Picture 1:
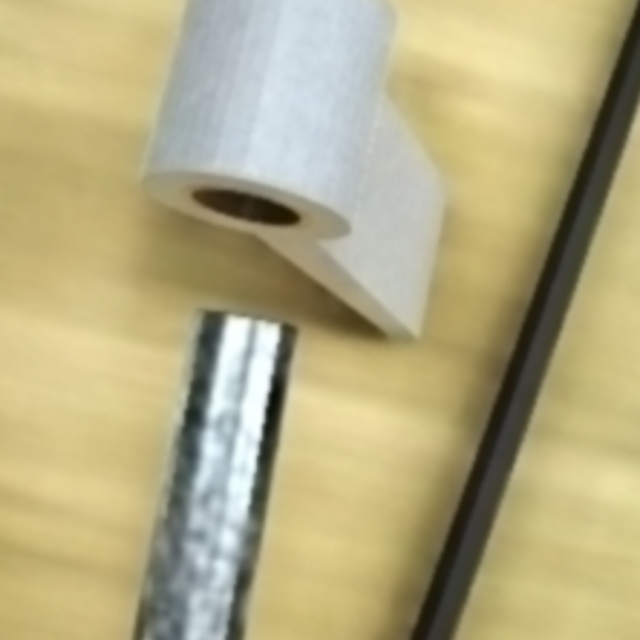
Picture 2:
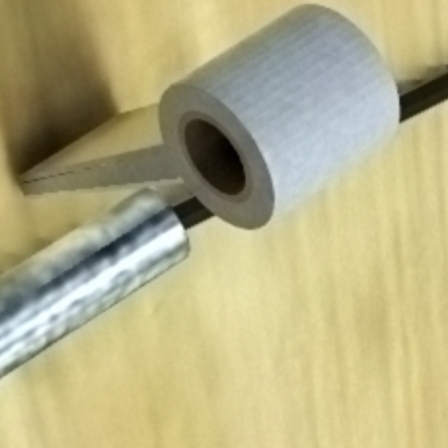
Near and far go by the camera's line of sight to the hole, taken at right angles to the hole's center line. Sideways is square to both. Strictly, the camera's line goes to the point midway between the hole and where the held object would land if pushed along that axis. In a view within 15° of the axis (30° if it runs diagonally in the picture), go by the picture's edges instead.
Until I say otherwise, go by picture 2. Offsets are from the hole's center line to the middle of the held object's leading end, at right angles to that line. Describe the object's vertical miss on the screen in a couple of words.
Too far down
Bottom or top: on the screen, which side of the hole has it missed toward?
bottom
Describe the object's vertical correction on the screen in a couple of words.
Move it up
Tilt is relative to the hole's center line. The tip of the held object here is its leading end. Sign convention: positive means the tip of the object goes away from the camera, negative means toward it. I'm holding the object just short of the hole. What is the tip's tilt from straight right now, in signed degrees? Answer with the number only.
-7
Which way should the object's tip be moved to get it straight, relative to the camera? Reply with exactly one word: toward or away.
away
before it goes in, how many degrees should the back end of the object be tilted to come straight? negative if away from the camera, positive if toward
+7°
